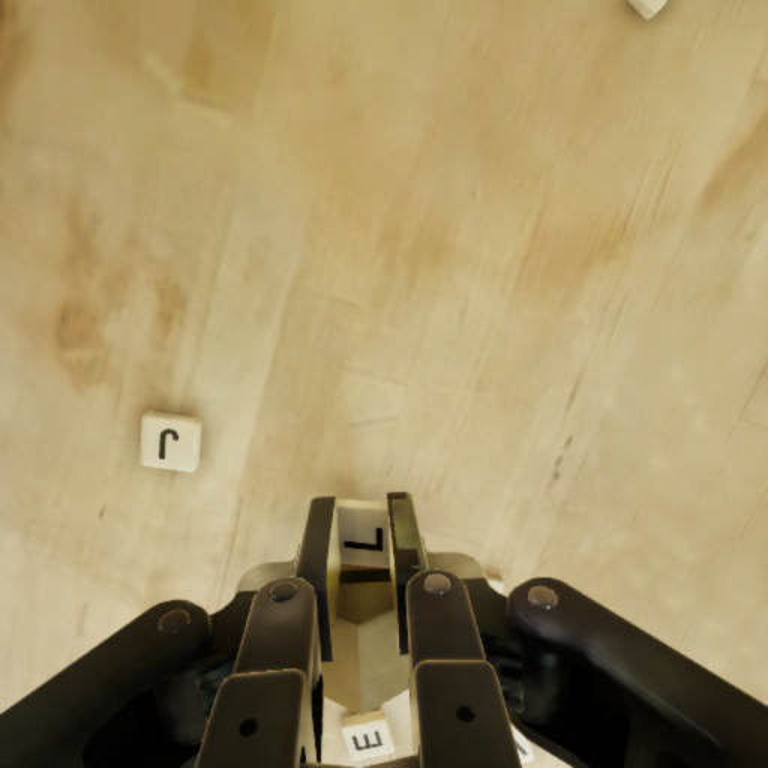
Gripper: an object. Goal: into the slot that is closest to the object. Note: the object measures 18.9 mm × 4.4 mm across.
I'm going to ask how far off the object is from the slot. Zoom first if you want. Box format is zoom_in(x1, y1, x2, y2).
zoom_in(280, 480, 430, 630)
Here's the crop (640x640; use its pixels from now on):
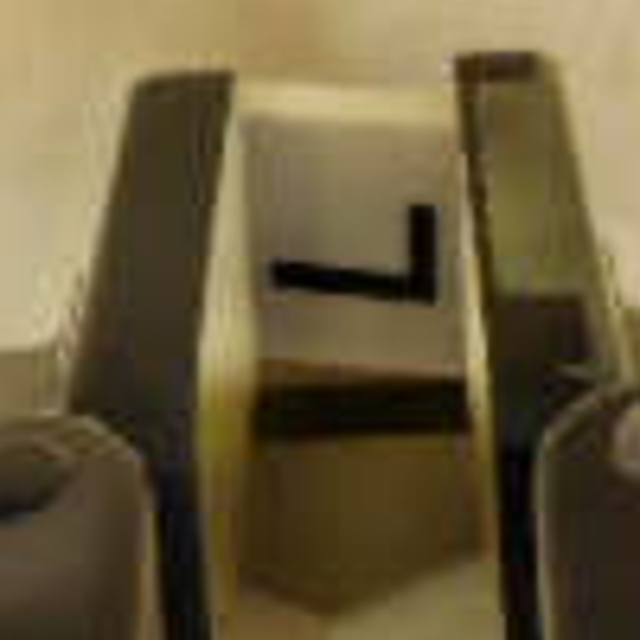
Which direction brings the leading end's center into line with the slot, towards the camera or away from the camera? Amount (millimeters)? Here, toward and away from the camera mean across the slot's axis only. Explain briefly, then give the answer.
Leading end at (371, 354), slot at (338, 410)
Gap along the axis ≈ 1.5 mm
Pushed straight in, it lands at (372, 373)
Its miss has a component of 34.9 px away from the camera
Scale that way ≈ 9.35 px/mm
Offset = 34.9 / 9.35 = 3.7 mm
So: 3.7 mm towards
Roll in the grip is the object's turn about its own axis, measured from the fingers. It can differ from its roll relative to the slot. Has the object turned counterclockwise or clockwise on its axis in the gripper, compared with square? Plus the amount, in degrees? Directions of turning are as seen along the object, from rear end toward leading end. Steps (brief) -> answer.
Across its leading end, its midline runs from (239, 341) to (507, 368)
Square in the fingers, that would run from (233, 362) to (509, 346)
So it's rolled about 14° clockwise
So: 14 degrees clockwise
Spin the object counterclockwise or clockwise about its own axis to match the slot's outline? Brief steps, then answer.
Across its leading end, its midline runs from (239, 341) to (507, 368)
Matched to the slot, that would run from (233, 360) to (509, 348)
So it's rolled about 13° clockwise
So: Counterclockwise
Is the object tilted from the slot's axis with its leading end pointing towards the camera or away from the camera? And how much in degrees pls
0 degrees
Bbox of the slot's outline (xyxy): [180, 377, 492, 446]
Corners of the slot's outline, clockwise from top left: (189, 389), (488, 377), (492, 432), (180, 446)
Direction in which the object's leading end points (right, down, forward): [0.04, 0.97, 0.25]
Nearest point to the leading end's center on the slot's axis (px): (337, 391)
